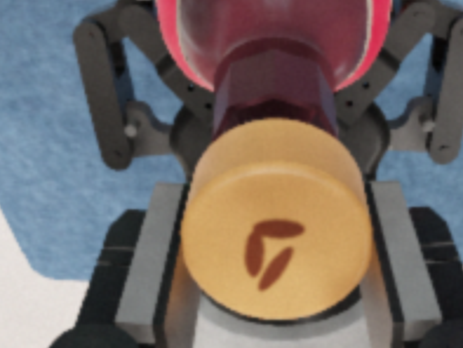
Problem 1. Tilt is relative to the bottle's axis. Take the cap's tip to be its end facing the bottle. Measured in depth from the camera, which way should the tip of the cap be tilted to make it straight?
Toward the camera

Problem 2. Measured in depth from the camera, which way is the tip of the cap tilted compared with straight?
Away from the camera

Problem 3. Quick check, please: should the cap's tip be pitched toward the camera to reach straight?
Yes

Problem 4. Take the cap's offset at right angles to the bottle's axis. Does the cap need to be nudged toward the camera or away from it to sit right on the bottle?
Away from it

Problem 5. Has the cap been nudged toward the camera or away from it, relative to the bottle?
Toward it
